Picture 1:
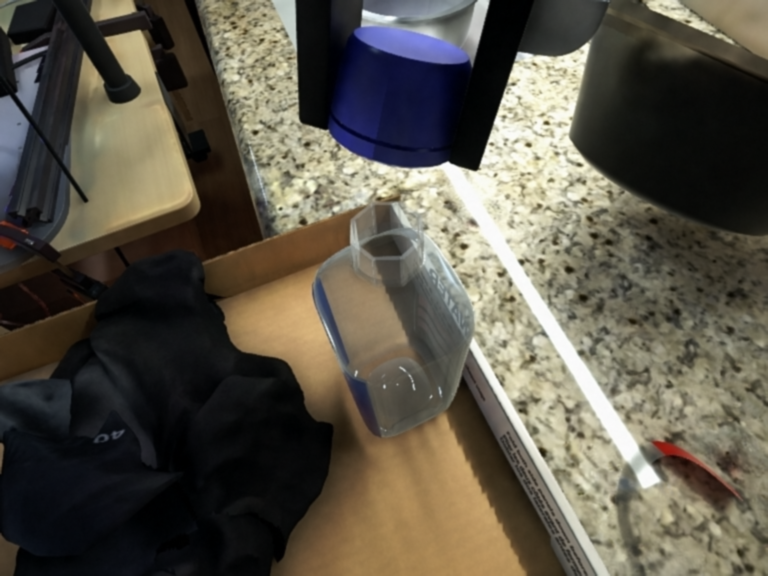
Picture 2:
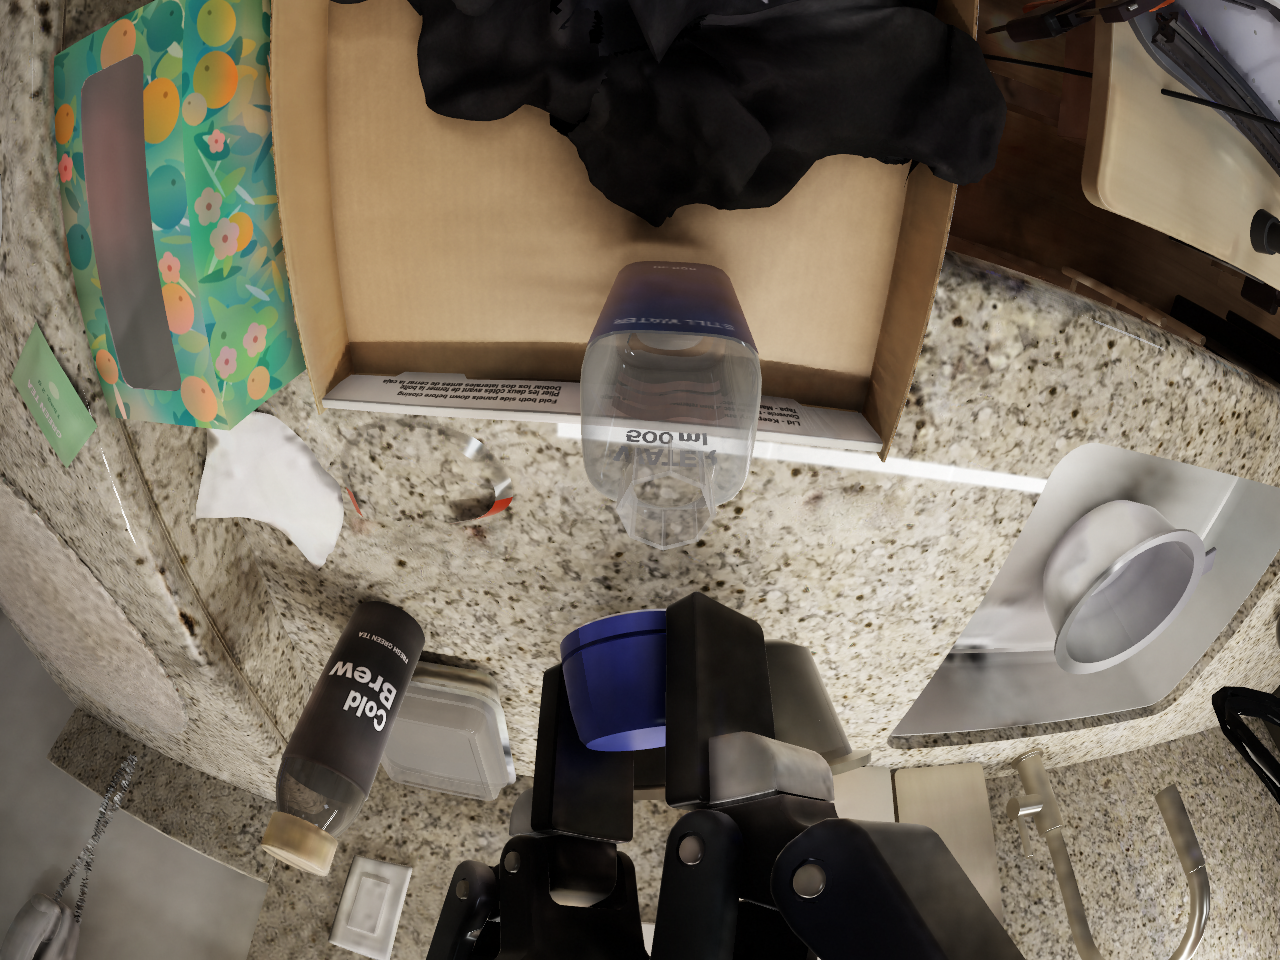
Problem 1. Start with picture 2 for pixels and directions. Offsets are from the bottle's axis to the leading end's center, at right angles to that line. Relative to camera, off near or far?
Far

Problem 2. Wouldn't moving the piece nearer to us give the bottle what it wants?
Yes

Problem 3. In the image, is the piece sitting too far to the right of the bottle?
No

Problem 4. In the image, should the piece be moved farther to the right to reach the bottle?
Yes

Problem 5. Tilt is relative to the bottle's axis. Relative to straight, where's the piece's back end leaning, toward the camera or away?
It's leaning away from the camera.

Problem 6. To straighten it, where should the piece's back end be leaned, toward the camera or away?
It should be leaned toward the camera.

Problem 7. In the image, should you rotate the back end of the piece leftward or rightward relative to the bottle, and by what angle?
Leftward, 11°

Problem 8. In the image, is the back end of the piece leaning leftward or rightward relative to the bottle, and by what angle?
Rightward, 11°

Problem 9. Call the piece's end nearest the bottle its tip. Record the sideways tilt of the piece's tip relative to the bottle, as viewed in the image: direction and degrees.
Left, 11°
